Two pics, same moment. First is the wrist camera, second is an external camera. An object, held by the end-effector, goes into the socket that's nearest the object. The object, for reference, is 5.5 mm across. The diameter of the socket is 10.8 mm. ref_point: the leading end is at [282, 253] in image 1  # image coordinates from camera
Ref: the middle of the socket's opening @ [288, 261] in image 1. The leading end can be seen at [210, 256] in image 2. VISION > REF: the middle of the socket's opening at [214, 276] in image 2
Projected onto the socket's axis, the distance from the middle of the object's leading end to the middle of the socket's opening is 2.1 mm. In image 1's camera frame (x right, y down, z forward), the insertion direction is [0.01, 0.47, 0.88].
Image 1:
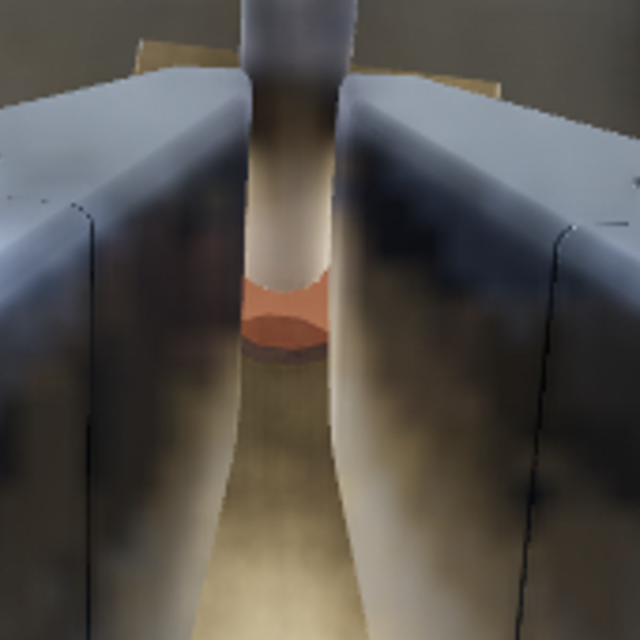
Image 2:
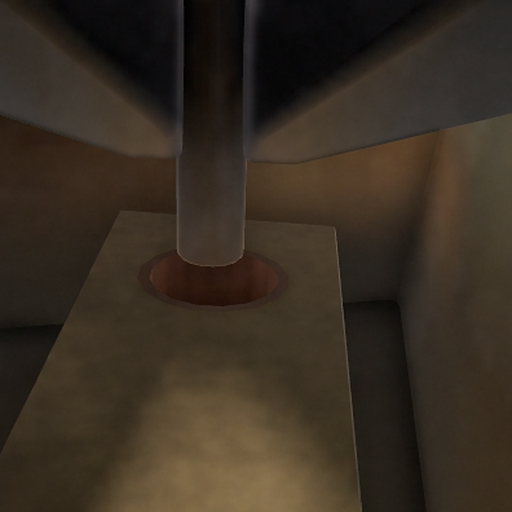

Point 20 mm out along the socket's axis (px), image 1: [305, 92]
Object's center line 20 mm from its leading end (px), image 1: [295, 59]
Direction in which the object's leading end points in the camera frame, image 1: [0.02, 0.52, 0.85]
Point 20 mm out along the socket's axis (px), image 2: [221, 41]
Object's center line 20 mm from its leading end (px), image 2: [214, 10]
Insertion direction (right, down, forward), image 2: [-0.12, 0.88, 0.46]
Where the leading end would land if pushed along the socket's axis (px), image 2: [210, 279]
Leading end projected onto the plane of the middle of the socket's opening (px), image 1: [280, 269]

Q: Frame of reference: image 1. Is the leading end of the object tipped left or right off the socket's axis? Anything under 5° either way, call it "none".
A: none

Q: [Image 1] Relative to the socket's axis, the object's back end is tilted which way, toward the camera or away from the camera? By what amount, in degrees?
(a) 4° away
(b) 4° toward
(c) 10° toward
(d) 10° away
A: a

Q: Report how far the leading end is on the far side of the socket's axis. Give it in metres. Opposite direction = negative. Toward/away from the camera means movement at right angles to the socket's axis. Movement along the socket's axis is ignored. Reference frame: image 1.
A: -0.0006

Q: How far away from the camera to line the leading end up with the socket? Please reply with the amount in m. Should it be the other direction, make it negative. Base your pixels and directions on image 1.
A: 0.0006

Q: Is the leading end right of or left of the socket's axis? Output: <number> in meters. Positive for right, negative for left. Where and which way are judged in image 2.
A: -0.0004

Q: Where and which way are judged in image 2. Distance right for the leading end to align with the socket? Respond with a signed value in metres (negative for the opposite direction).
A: 0.0004
